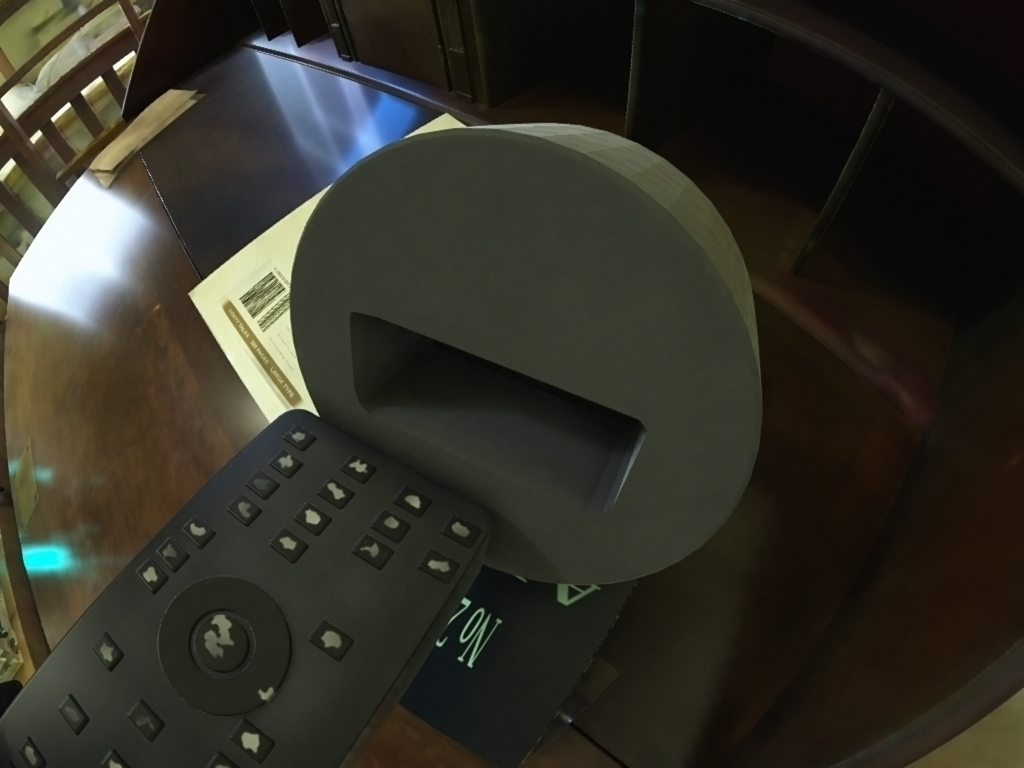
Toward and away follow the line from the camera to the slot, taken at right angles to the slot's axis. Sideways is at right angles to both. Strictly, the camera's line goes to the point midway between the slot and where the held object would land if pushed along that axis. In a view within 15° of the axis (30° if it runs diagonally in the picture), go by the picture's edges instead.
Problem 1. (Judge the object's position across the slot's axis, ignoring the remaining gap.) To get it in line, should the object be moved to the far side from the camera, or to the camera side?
To the camera side, 36.4 mm.

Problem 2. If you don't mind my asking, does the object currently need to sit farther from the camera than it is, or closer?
closer

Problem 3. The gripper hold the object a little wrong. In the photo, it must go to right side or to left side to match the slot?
Right side

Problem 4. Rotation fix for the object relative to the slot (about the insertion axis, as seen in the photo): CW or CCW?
CCW

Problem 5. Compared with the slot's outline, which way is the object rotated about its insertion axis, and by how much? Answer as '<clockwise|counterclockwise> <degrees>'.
clockwise 2.8

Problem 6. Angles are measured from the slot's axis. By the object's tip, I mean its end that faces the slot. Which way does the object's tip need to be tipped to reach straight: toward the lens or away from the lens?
Away from the lens, by 3.8°.

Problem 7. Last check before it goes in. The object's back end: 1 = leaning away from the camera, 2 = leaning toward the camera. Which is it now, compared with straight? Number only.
1

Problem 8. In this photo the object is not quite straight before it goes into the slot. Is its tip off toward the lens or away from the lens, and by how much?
Toward the lens, 3.8°
